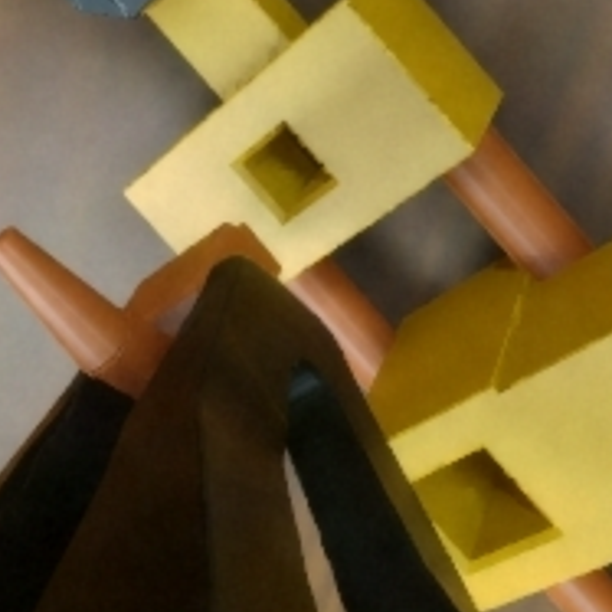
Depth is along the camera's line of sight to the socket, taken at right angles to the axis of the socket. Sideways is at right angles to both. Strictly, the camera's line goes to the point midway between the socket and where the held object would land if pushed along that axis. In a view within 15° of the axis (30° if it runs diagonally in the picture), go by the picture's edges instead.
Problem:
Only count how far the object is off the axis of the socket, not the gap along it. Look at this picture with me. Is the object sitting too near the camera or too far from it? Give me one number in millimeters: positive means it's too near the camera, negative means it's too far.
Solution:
-8.9 mm
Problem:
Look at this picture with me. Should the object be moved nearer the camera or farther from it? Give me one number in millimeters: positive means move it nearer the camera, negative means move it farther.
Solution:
+8.9 mm
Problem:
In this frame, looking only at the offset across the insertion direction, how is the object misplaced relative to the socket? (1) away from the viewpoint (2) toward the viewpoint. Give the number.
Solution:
1
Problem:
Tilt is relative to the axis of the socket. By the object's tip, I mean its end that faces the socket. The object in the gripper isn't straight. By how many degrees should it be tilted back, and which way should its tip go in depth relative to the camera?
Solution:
9°, tip toward the camera
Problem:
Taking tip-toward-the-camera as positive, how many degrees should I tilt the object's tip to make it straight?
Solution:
9 degrees
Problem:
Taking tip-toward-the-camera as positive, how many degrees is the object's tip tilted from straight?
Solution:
-9 degrees
